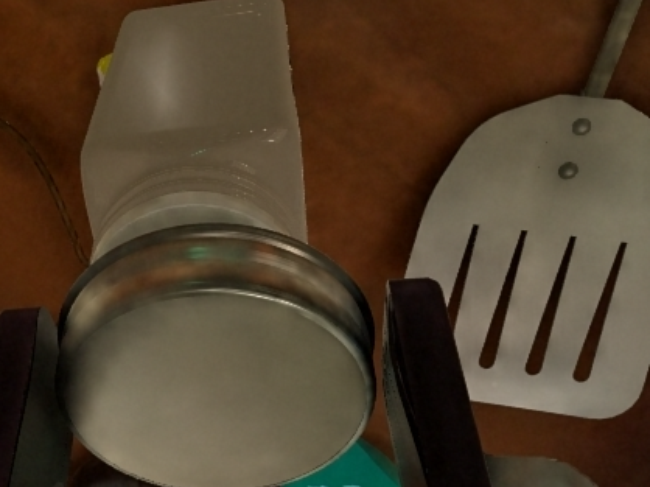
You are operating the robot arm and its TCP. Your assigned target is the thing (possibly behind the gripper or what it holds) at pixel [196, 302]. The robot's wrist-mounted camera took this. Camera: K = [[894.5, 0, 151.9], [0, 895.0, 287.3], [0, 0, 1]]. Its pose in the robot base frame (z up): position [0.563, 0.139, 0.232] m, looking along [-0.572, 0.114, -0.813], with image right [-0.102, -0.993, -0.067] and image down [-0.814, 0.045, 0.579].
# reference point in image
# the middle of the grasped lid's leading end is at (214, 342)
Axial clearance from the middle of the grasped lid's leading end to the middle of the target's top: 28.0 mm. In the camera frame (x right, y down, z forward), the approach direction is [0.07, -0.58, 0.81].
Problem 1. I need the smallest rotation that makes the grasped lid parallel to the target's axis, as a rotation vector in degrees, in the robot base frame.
[1, 8, 0]
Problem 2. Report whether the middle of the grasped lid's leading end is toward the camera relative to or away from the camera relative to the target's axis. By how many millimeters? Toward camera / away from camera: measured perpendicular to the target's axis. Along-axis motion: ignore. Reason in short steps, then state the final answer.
Leading end at (214, 342), target at (196, 302)
Gap along the axis ≈ 28.0 mm
Pushed straight on, it lands at (215, 237)
Its miss has a component of 64.9 px toward the camera
Scale that way ≈ 4.8 px/mm
Offset = 64.9 / 4.8 = 13.5 mm
Final answer: Toward, 13.5 mm
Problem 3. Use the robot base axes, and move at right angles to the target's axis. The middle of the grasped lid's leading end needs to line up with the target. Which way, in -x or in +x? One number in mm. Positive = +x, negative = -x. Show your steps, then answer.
Move right ≈ -3.1 mm, along [-0.10, -1.00, 0.00]
Move away from the camera ≈ 13.5 mm, along [-1.00, 0.10, 0.00]
x: -3.1 × -0.1 + 13.5 × -1.0 = -13.2 mm
Final answer: -13.2
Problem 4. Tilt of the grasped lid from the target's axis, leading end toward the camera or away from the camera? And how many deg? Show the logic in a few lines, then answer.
If it were straight, the grasped lid would be seen about 39° from end-on
It's seen about 47° from end-on
Its rear end leans 47 - 39 = 8° away from the camera, so its leading end points toward the camera
Final answer: Toward, 8°
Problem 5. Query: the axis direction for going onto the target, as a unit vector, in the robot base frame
[0.00, 0.00, -1.00]
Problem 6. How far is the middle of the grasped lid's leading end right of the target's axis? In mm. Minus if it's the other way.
+3.1
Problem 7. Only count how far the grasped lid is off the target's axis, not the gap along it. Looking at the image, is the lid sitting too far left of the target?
No
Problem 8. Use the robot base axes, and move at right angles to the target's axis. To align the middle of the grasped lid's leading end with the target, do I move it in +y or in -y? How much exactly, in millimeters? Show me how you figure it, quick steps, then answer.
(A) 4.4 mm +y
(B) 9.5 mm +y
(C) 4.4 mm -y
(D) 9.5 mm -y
Move right ≈ -3.1 mm, along [-0.10, -1.00, 0.00]
Move away from the camera ≈ 13.5 mm, along [-1.00, 0.10, 0.00]
y: -3.1 × -1.0 + 13.5 × 0.1 = 4.4 mm
Final answer: A
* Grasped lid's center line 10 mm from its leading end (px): (213, 397)
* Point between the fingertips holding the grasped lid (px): (213, 321)
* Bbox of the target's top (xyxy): [85, 205, 307, 385]
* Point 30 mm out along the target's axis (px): (190, 421)
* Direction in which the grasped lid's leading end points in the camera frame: [0.06, -0.68, 0.73]
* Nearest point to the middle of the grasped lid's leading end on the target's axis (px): (190, 411)
